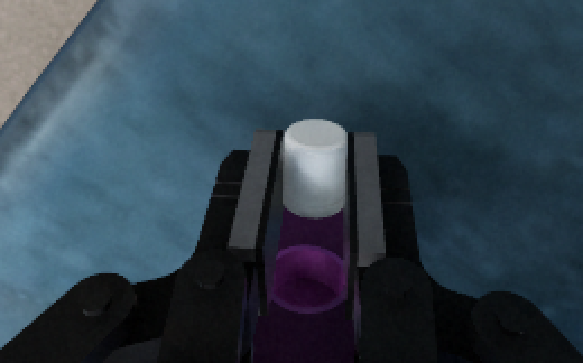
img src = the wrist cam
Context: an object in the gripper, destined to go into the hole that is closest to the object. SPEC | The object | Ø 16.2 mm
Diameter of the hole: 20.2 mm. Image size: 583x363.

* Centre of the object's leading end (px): (313, 197)
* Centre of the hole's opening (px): (306, 276)
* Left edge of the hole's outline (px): (269, 273)
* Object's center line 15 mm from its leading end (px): (316, 146)
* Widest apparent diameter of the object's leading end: 65 px
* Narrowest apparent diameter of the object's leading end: 41 px
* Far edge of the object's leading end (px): (315, 178)
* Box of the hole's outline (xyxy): [269, 249, 344, 307]
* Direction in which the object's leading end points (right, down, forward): [-0.04, 0.88, 0.48]
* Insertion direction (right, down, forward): [-0.06, 0.87, 0.49]
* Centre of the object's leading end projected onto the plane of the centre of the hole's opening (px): (308, 269)
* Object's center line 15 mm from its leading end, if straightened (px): (317, 147)
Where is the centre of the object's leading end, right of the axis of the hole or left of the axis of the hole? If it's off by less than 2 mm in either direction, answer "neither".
neither
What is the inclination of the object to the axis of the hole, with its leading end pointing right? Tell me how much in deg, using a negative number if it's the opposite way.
1.6
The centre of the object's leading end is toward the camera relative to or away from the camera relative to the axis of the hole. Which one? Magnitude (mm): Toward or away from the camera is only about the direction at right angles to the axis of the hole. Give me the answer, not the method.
Away, 2.5 mm
